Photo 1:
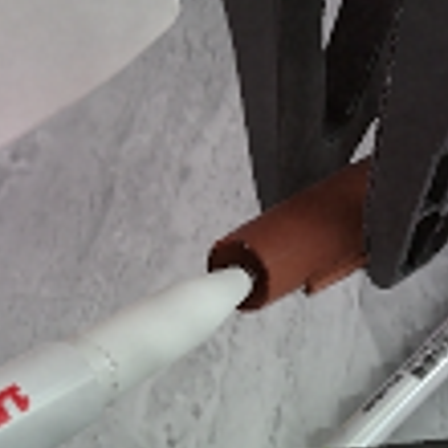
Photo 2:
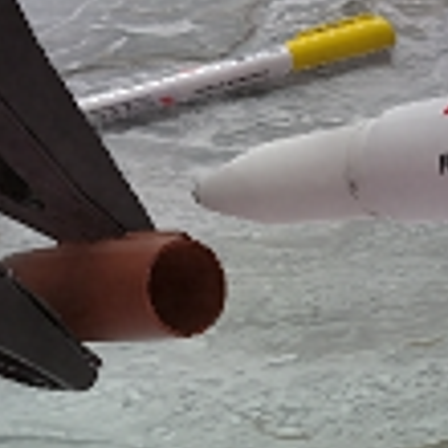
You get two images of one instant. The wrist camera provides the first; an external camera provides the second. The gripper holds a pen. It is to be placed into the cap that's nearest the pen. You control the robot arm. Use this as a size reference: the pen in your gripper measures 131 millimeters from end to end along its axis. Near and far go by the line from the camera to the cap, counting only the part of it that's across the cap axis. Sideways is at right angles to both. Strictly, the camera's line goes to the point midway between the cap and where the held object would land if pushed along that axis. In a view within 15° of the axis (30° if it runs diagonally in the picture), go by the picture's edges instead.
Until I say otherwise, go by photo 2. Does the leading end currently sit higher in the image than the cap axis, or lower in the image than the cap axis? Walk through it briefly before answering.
Leading end at (197, 194), cap at (186, 287)
Gap along the axis ≈ 7.4 mm
Pushed straight in, it lands at (159, 200)
Its miss has a component of 89.4 px toward the top of the picture
Scale that way ≈ 9.38 px/mm
Offset = 89.4 / 9.38 = 9.5 mm
Answer: higher
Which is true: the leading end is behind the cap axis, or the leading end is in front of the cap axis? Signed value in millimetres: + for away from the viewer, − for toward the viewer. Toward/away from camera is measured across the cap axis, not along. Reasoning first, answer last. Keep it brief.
Photo 2: leading end at (197, 194), cap at (186, 287)
Photo 1: leading end at (251, 273), cap at (237, 275)
Let g be the gap along the axis, d the offset away from photo 2's camera, and s the offset downward in photo 2
s ≈ -9.5 mm
In photo 2 it looks 1.6 mm out along the axis: 0.54 g + 0.84 d + 0.05 s = 1.6
In photo 1 it looks 0.6 mm across the axis (down is positive): 0.95 d - 0.3 s = 0.6
Solving: g = 7.5 mm, d = -2.4 mm
Answer: -2.4
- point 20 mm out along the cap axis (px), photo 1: (136, 334)
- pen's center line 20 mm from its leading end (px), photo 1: (142, 339)
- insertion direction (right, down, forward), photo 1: [0.66, -0.38, 0.64]
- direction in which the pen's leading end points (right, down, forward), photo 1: [0.66, -0.39, 0.64]
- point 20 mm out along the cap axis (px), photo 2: (299, 282)
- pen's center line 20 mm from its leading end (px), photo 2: (321, 177)
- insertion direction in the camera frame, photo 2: [-0.56, 0.05, 0.82]
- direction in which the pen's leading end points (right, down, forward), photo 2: [-0.57, 0.05, 0.82]
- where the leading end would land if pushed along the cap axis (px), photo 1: (288, 252)
